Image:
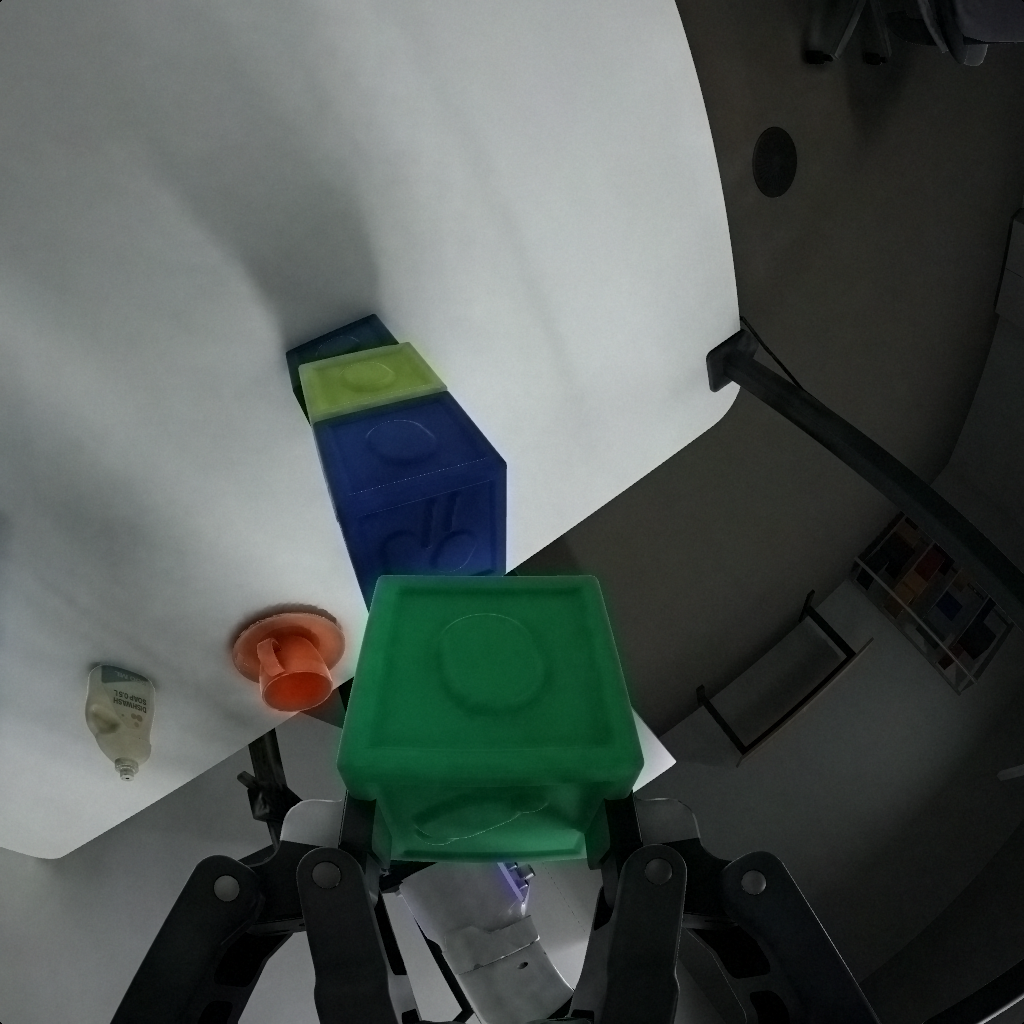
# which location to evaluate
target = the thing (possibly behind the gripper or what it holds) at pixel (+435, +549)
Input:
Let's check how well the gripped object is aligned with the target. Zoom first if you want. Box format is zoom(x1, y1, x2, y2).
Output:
zoom(220, 310, 730, 820)
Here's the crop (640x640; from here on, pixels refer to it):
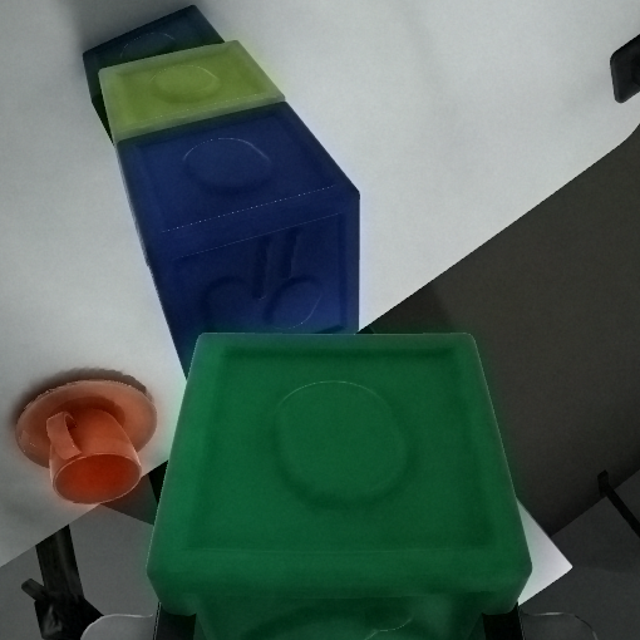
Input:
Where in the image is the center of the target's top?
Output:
[270, 300]
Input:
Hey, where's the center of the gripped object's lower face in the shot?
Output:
[335, 422]
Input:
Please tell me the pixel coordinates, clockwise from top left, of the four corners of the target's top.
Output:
[149, 253], [364, 191], [361, 333], [190, 392]
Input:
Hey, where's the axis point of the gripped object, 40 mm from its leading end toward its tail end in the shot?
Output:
[337, 584]
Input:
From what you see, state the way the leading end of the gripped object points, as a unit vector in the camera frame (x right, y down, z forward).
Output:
[-0.04, -0.54, 0.84]
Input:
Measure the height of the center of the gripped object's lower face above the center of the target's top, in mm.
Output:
41.2 mm
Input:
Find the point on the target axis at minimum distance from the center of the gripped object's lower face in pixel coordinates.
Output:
[336, 422]
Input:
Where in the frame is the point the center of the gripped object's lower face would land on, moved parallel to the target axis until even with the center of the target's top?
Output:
[269, 300]
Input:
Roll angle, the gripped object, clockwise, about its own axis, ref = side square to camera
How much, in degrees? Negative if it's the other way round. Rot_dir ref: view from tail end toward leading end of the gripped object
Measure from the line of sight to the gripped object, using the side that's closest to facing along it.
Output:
0
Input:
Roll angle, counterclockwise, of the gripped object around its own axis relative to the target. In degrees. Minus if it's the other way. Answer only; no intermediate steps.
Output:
-3
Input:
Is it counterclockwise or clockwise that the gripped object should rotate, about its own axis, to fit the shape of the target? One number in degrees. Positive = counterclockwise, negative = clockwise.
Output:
3
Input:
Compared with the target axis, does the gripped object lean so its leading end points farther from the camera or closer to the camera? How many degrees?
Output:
farther, 16°
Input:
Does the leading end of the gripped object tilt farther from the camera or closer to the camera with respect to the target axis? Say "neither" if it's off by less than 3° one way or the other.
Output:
farther
